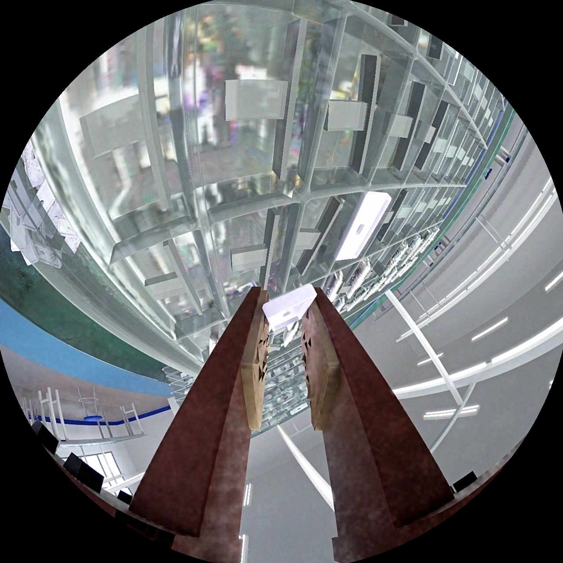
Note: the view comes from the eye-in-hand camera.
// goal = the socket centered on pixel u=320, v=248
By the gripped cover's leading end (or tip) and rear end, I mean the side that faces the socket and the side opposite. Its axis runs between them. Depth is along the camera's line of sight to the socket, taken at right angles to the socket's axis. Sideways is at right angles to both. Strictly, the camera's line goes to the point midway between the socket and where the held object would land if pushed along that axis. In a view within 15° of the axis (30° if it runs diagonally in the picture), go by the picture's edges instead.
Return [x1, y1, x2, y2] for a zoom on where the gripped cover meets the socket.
[120, 130, 430, 440]
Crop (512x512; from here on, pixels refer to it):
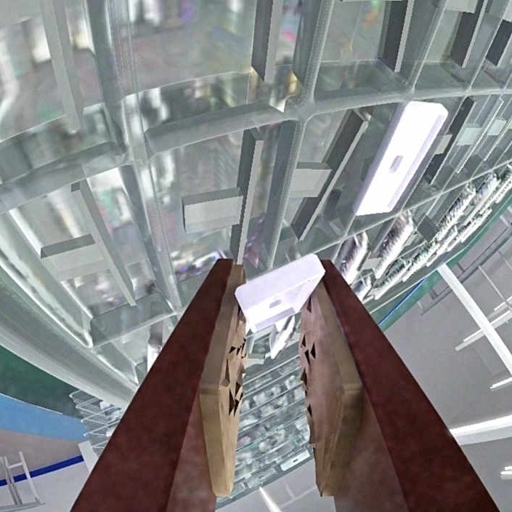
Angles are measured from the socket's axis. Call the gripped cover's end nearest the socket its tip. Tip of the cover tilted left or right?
Right
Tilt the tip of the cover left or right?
Left
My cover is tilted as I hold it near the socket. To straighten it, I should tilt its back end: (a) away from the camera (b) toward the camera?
b
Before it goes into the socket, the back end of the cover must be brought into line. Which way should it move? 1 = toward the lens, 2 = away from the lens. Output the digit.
1
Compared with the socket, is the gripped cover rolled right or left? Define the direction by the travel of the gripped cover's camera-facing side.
left
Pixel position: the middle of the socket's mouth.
(331,195)
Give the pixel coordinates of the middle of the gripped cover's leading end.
(272,295)
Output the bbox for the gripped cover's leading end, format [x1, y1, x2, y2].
[232, 249, 316, 321]
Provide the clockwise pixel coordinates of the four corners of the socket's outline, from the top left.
(309,117), (403,102), (341,237), (272,268)
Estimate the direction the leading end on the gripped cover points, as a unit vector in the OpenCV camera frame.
[-0.43, -0.85, 0.29]
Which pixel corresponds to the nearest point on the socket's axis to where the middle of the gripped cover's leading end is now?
(364,234)
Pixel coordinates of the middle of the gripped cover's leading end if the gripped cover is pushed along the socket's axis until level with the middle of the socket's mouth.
(244,250)
